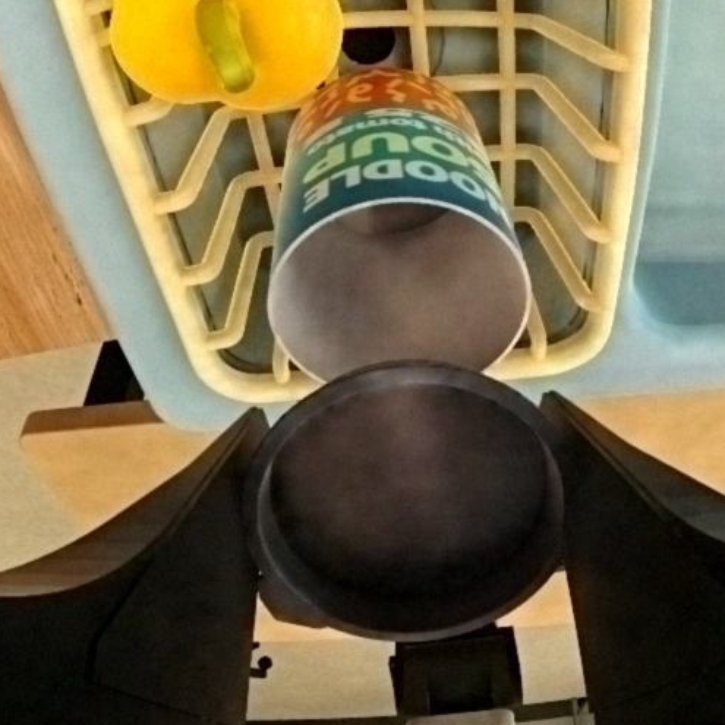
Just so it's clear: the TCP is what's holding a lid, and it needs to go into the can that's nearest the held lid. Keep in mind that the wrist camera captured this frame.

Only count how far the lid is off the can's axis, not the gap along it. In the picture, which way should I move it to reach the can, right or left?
right
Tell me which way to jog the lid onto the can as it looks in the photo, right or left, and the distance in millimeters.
Right, 1.8 millimeters
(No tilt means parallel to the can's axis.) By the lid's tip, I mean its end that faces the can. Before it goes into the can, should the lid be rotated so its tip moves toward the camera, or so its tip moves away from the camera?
It should be rotated so its tip moves toward the camera.
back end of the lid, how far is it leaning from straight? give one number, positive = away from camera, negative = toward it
-22°
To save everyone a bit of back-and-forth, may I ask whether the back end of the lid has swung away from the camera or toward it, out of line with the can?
Toward
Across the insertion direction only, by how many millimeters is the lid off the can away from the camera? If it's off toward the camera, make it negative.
+12.6 mm
